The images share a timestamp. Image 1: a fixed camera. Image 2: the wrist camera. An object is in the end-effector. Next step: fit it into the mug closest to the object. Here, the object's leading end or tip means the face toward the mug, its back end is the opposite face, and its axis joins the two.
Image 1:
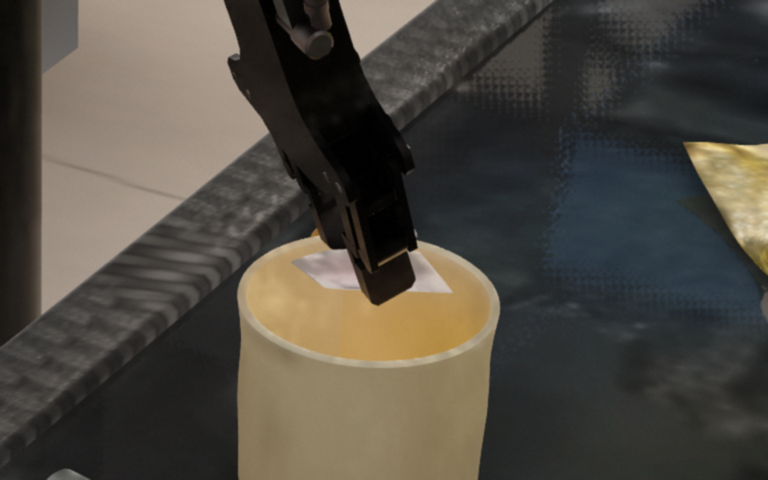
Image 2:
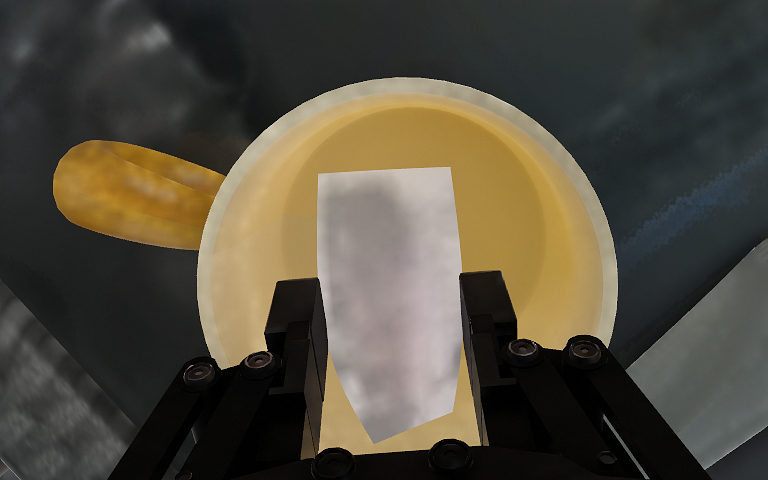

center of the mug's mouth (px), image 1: [369, 295]
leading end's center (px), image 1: [356, 274]
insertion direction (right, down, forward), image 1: [-0.06, 0.87, 0.49]
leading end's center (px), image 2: [391, 322]
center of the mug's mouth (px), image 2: [403, 293]
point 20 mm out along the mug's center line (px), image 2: [399, 317]
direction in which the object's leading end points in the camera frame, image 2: [0.02, 0.10, 0.99]
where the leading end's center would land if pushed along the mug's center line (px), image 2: [393, 312]
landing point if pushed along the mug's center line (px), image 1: [355, 294]

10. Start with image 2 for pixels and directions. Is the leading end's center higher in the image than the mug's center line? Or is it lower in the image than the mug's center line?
lower

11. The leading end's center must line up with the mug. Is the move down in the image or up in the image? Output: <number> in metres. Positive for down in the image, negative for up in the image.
-0.004

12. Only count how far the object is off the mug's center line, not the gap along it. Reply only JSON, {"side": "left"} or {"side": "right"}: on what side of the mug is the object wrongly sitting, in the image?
{"side": "left"}

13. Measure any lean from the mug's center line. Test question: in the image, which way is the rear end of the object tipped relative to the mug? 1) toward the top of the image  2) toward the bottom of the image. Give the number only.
1

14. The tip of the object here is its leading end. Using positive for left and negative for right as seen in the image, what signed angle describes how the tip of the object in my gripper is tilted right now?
2°

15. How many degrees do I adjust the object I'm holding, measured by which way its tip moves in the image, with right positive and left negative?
2°

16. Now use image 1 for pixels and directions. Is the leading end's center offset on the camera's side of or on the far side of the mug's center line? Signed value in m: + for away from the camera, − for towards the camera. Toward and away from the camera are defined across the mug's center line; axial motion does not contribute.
0.000

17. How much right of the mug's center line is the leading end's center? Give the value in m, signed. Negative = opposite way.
-0.005

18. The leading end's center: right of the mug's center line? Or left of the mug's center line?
left
